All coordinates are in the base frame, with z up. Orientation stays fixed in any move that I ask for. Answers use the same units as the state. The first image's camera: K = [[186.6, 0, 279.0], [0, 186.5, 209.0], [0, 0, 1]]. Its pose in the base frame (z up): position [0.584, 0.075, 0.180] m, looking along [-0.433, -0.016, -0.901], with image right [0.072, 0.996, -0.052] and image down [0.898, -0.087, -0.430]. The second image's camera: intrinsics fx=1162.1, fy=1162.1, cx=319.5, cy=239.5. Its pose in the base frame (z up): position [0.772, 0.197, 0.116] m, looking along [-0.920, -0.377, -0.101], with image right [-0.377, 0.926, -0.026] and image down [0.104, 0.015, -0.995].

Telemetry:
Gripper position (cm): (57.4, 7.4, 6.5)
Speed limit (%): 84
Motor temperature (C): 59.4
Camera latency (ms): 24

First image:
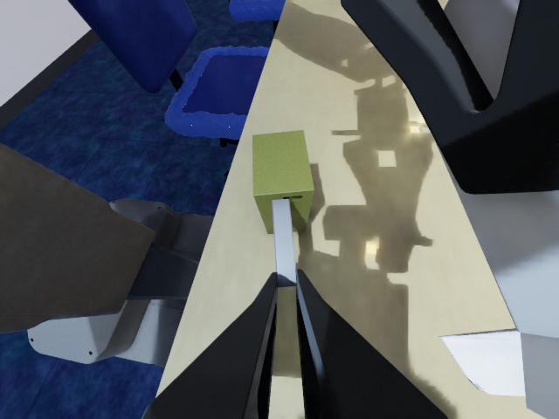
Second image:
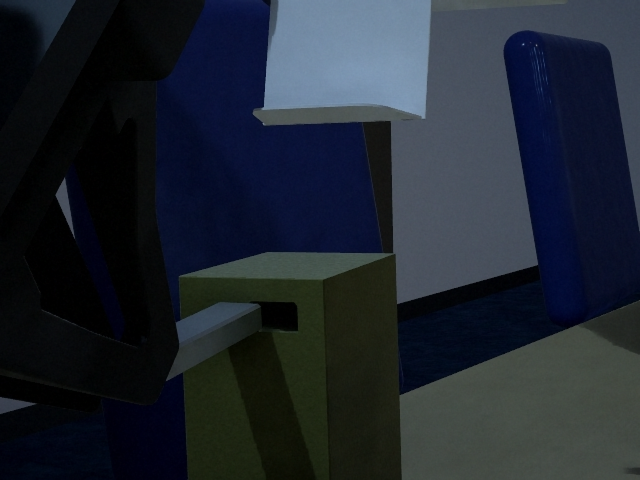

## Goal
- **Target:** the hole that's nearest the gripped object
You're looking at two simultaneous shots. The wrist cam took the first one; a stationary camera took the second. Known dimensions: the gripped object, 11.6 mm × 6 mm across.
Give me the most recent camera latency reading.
24 ms
